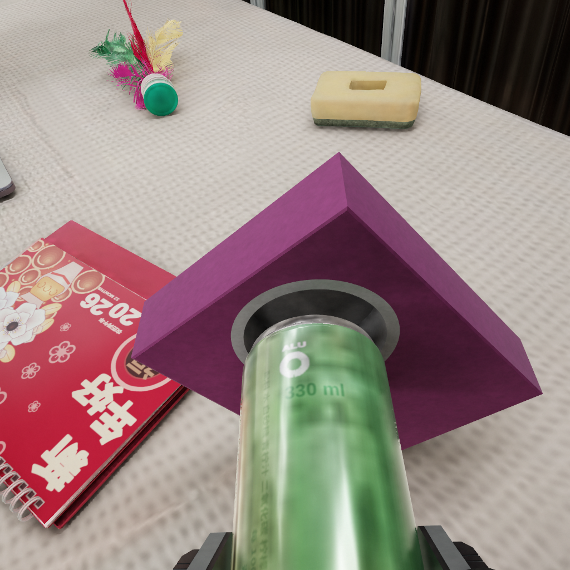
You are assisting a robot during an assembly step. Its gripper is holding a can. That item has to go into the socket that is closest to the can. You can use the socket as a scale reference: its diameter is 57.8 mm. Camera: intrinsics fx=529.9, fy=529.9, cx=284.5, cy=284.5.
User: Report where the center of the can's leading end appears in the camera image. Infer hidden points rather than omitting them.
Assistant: [312, 357]
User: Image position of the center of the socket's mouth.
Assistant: [315, 339]
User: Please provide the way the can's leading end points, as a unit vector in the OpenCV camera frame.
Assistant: [-0.01, -0.67, 0.74]
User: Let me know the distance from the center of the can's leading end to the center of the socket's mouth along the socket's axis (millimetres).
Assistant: 6.2 mm
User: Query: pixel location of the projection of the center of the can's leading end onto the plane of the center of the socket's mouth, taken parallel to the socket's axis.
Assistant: [312, 345]
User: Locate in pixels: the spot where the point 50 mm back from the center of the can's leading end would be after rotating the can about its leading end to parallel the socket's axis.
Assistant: [320, 477]
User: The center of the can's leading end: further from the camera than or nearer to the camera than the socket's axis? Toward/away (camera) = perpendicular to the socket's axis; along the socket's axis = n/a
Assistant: further
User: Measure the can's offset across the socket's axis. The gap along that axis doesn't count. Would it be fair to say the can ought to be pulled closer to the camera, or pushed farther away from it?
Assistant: pulled
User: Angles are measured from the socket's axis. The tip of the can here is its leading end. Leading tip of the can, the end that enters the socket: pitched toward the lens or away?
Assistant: Away
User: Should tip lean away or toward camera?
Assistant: toward
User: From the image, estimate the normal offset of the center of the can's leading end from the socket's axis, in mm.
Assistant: 4.1 mm
